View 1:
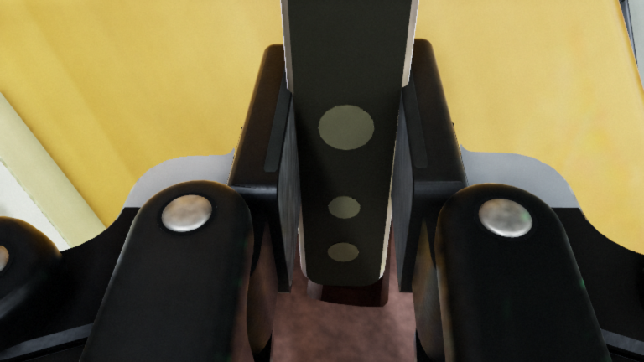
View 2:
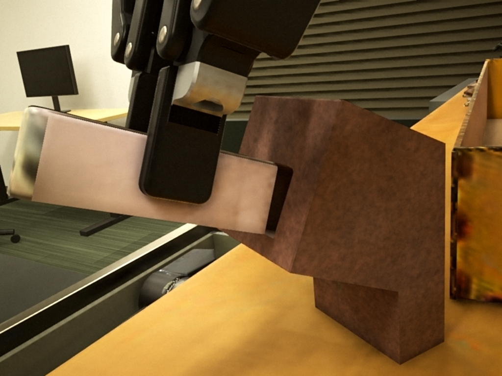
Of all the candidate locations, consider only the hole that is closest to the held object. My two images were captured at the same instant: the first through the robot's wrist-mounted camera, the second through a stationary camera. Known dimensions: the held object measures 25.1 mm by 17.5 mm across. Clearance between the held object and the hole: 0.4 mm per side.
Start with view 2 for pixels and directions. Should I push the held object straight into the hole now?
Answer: No. Swing the held object's tail end 3° up in the image, pivoting on its leading end. Roll it 5° clockwise, as seen from its tail end. Shift the held object 2 mm away from the camera. Then slide it straight in.

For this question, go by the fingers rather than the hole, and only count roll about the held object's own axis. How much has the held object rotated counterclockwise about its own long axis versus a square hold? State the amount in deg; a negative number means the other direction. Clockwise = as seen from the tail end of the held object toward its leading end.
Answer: 0
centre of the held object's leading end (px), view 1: [343, 243]
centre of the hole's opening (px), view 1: [351, 255]
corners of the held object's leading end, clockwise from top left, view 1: [314, 204], [372, 205], [376, 289], [308, 287]
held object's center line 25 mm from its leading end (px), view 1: [344, 162]
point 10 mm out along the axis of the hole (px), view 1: [353, 230]
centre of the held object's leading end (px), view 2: [263, 197]
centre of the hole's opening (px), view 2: [270, 197]
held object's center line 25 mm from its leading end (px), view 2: [200, 184]
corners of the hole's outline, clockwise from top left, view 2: [268, 160], [295, 167], [273, 238], [248, 225]
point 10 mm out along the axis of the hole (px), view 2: [247, 191]
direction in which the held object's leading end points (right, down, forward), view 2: [0.84, 0.17, 0.51]
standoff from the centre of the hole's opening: 4 mm
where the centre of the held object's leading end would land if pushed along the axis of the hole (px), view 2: [273, 199]
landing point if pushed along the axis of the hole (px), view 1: [342, 254]

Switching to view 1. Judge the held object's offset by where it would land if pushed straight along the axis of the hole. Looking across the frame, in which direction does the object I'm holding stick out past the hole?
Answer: To the left.

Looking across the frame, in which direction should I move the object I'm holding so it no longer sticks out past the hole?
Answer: To the right.
